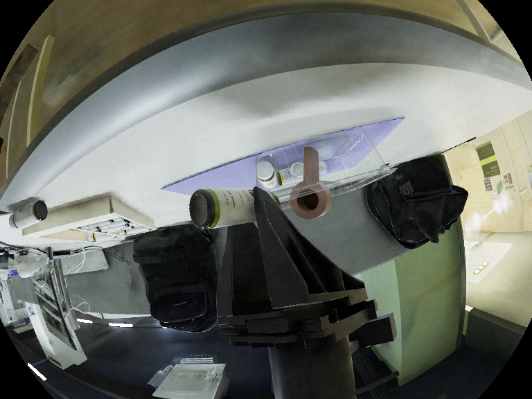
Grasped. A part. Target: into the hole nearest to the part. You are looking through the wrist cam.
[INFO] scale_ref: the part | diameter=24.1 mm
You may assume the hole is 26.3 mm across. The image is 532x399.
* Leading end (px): [271, 203]
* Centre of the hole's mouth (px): [307, 200]
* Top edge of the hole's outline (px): [306, 189]
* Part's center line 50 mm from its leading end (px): [224, 207]
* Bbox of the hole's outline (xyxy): [297, 189, 318, 211]

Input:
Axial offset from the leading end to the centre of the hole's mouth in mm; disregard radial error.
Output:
Hard to tell from this far: probably 61 to 85 mm. A closer look would help.
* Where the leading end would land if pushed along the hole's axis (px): [303, 200]
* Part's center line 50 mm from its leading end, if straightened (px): [232, 207]

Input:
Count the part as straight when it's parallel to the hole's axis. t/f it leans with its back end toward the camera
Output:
false

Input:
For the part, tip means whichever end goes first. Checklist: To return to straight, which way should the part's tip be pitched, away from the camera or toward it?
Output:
The tip should be pitched 7° away from the camera.
